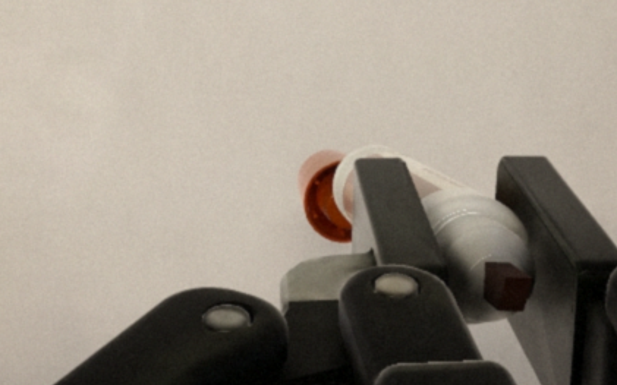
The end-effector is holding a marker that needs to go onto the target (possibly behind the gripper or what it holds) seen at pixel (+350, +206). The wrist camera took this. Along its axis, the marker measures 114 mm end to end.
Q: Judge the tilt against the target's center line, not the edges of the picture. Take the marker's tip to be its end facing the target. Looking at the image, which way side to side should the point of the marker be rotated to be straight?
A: Left
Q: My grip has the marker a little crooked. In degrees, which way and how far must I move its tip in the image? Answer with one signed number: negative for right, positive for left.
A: 3°
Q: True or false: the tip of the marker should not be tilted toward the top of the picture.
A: False
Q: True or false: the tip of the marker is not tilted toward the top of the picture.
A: True
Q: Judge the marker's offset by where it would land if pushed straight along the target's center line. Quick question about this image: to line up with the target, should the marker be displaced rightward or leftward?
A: It should be displaced leftward.
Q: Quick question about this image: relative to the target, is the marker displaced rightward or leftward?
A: It's displaced rightward.
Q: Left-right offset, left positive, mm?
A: -5 mm
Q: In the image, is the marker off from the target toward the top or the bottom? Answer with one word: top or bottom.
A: top
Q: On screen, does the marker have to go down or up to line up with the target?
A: Down
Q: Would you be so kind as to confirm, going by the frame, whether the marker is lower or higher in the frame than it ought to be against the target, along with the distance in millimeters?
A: Higher, 5 mm
